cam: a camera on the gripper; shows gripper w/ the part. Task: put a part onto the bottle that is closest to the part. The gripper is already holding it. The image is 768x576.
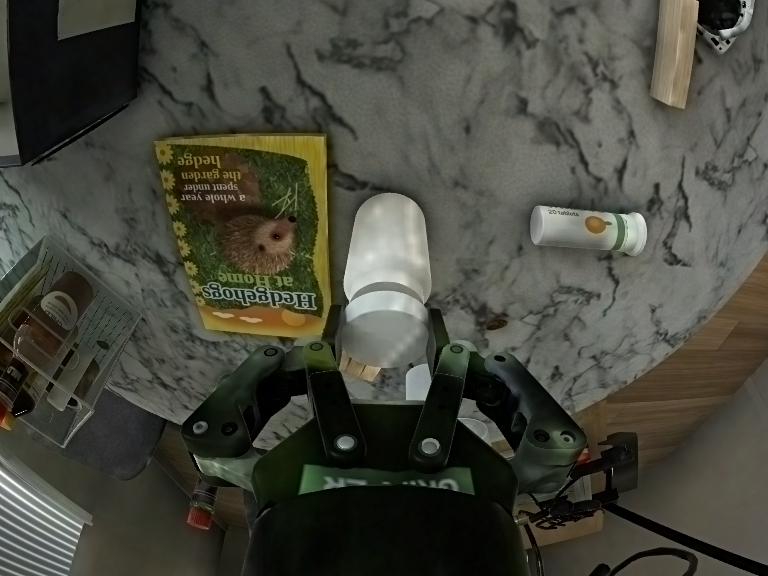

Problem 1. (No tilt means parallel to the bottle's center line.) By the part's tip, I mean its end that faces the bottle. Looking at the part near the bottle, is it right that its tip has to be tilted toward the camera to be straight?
No

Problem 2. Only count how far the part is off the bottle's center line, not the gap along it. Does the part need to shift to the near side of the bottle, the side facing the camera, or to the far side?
near
